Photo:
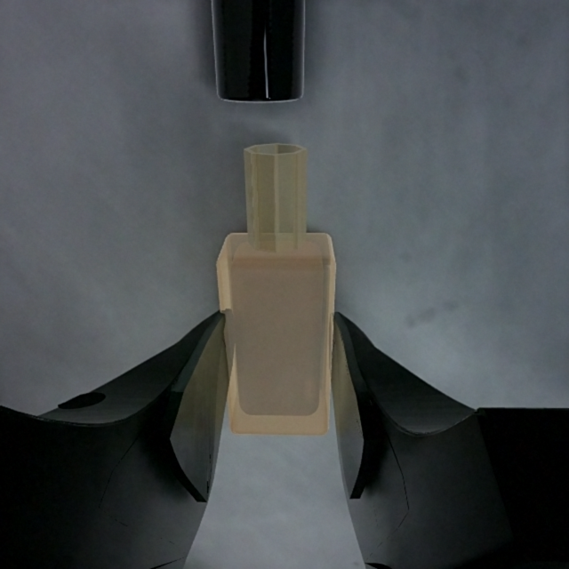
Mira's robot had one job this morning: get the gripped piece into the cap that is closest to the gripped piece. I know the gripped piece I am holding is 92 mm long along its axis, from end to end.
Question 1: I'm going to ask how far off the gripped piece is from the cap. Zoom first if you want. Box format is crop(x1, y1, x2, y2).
crop(100, 30, 430, 360)
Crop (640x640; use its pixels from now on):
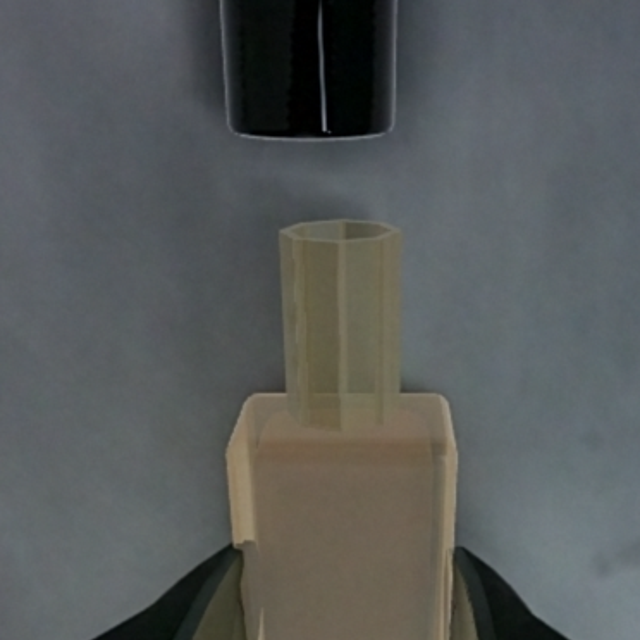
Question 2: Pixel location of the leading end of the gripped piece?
(340, 230)
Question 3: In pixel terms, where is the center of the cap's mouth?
(311, 132)
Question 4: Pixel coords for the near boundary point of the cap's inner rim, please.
(310, 140)
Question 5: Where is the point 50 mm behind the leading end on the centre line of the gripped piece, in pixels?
(345, 548)
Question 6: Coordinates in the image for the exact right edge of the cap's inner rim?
(381, 132)
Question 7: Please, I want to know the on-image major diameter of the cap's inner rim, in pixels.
139 px
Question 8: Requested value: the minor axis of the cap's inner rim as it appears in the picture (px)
14 px
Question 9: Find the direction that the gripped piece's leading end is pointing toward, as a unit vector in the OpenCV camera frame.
[-0.01, -0.89, -0.45]
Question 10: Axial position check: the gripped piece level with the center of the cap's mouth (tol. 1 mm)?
no
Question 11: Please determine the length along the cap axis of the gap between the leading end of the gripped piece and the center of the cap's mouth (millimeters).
12.5 mm
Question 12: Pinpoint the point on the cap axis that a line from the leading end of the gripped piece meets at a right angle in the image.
(313, 231)
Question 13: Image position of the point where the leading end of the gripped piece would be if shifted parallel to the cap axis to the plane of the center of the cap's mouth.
(339, 132)
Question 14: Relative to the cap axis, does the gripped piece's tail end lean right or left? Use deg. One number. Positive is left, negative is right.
-1
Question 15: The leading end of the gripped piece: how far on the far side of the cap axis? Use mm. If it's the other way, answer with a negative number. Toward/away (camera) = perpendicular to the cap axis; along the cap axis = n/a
0.3
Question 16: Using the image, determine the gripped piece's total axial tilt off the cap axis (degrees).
1°
